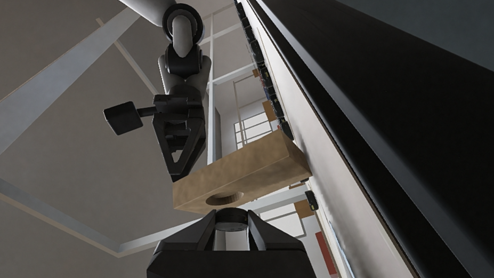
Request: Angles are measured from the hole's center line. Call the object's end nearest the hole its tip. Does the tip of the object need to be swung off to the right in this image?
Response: No.

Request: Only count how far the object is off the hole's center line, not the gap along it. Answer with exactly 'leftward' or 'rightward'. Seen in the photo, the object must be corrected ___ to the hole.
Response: leftward

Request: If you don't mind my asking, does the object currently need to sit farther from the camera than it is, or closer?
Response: farther

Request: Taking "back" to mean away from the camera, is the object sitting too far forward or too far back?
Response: too far forward
